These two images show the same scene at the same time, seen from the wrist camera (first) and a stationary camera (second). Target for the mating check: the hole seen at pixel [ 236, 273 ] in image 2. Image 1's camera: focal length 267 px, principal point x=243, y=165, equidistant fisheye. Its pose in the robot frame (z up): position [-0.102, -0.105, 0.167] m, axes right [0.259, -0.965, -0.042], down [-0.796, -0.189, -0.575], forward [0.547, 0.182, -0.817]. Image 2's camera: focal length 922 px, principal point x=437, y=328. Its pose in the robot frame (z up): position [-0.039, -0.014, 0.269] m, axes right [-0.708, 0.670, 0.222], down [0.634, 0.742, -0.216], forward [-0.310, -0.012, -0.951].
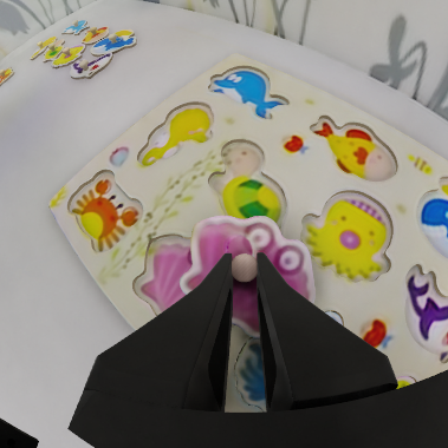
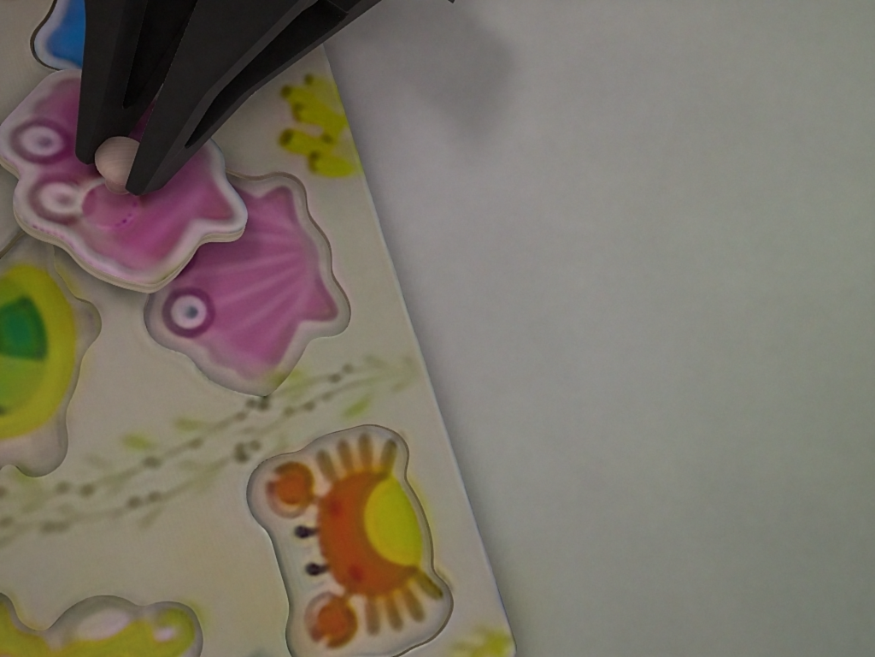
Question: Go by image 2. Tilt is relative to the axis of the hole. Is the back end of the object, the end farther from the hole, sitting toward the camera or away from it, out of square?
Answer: Away from it

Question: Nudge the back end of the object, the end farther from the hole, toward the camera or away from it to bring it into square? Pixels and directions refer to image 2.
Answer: Toward the camera

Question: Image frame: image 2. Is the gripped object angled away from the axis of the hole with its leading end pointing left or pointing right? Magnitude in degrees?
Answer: 11° left

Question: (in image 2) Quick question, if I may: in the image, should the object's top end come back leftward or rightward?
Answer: It should come back 11° leftward.

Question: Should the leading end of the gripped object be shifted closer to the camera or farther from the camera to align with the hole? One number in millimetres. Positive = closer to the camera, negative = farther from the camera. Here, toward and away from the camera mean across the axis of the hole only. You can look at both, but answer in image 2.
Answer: 22

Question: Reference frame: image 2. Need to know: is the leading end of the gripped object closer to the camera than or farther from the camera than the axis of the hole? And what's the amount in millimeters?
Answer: 22 mm farther

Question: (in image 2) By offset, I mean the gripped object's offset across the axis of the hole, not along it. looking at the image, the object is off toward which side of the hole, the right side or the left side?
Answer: the left side

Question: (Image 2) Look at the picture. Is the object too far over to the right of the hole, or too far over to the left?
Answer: left
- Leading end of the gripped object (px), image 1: x=248, y=272
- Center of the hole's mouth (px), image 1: x=187, y=280
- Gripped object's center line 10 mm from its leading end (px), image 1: x=249, y=275
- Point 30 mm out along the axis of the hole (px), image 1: x=172, y=267
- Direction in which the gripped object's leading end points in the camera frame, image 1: [-0.01, 0.26, 0.96]
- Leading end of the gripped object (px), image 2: x=120, y=179
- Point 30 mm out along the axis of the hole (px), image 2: x=238, y=239
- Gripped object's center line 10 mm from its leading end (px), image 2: x=123, y=152
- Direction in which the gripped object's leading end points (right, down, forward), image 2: [-0.34, 0.50, 0.79]
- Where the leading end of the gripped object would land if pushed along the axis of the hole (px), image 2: x=128, y=206
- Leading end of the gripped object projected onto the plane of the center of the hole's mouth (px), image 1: x=249, y=280
